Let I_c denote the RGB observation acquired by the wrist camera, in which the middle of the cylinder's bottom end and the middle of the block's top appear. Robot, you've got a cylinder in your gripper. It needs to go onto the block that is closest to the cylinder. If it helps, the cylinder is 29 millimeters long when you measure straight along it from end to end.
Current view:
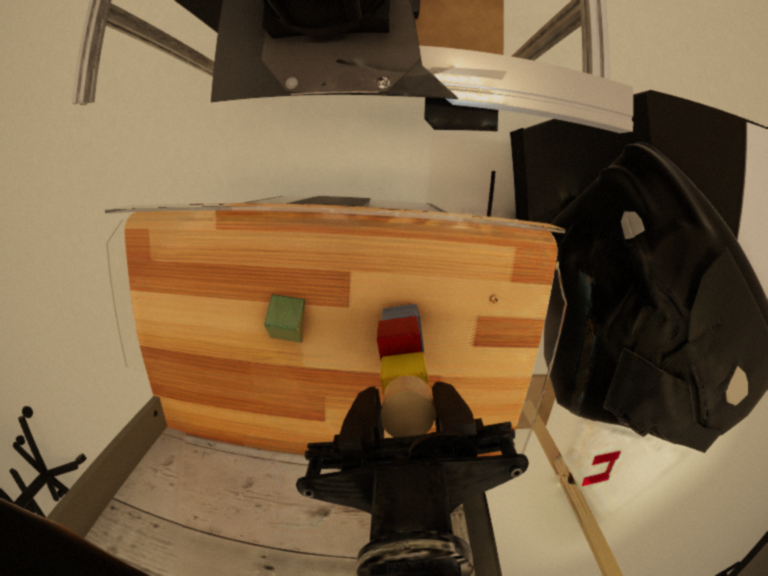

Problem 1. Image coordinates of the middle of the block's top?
[406, 395]
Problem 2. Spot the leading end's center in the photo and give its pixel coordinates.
[407, 397]
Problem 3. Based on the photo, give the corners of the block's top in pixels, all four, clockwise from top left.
[380, 379], [427, 372], [431, 410], [387, 416]
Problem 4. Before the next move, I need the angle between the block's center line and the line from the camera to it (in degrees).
33.9 deg
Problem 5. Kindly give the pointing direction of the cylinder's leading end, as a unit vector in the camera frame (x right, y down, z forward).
[0.06, -0.06, 1.00]
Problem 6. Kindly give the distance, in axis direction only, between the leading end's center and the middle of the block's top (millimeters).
7 mm
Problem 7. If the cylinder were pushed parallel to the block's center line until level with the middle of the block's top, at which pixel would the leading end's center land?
[407, 391]
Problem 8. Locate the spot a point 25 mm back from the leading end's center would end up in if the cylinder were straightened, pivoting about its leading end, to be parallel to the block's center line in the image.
[409, 423]
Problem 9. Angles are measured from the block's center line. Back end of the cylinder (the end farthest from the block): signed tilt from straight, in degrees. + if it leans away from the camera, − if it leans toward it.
-13.7°
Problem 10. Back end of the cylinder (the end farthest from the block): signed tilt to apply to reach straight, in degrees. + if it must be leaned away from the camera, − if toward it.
13.7°
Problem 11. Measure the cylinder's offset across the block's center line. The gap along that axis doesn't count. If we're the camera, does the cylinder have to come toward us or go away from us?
away from us
